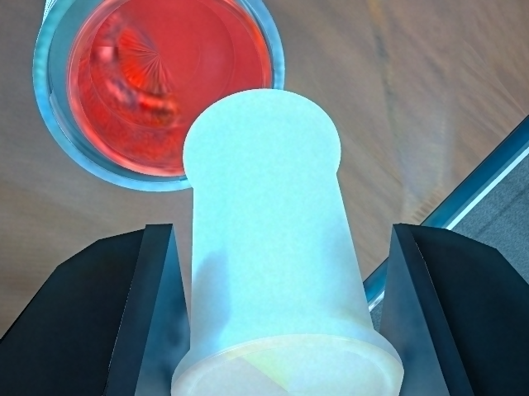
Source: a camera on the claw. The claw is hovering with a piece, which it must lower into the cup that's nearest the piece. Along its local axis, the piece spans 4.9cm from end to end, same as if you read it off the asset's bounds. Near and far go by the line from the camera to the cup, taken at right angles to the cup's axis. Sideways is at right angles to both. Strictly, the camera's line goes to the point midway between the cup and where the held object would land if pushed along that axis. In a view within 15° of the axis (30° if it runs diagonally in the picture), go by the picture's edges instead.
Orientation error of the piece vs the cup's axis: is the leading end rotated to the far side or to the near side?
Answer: Near side

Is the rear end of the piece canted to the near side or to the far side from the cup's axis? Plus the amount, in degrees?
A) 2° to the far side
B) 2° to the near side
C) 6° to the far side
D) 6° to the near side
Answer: C

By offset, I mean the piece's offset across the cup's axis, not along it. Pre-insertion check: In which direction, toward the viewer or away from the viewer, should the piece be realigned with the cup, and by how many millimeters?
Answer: Toward the viewer, 5.9 mm

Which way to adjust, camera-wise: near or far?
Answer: Near.

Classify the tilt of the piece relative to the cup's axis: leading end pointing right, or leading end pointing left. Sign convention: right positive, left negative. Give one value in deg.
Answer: 15

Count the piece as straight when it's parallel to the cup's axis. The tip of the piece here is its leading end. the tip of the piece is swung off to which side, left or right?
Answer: right
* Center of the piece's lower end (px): [261, 154]
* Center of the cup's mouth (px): [174, 88]
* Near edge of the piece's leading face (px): [230, 93]
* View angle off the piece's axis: 39°
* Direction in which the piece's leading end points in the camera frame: [-0.07, -0.68, 0.73]
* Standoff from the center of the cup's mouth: 34.2 mm
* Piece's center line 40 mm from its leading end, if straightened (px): [348, 292]
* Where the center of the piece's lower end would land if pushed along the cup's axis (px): [221, 90]
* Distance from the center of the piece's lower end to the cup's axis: 11.2 mm
